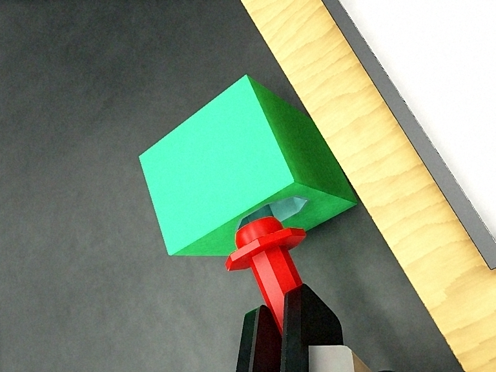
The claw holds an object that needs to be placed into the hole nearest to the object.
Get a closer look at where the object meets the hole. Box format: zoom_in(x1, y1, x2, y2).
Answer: zoom_in(90, 82, 380, 372)
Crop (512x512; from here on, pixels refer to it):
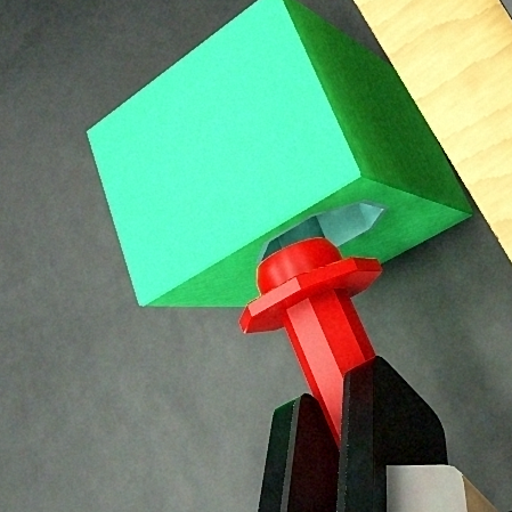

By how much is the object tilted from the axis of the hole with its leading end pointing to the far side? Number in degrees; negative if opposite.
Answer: -1.4

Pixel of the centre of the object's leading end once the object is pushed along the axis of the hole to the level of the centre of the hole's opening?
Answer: (275, 211)

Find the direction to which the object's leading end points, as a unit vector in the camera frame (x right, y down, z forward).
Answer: [-0.38, -0.86, 0.34]

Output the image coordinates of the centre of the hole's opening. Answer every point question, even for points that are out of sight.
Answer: (322, 235)

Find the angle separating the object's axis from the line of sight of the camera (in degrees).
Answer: 75.3 degrees

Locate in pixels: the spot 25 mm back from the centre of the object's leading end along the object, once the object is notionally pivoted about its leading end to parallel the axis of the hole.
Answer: (339, 372)

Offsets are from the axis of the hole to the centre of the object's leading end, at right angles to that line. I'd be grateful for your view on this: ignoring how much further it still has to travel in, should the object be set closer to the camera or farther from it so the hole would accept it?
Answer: farther

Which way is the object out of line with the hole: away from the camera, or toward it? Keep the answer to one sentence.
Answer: It is out of line toward the camera.

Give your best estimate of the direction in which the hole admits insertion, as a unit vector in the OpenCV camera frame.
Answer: [-0.35, -0.86, 0.37]

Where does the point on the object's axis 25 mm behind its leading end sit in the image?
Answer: (343, 371)

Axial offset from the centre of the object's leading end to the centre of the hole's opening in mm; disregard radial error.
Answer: 10.1 mm

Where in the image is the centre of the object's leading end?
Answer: (292, 255)

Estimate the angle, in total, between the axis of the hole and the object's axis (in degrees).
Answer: 2.2 degrees
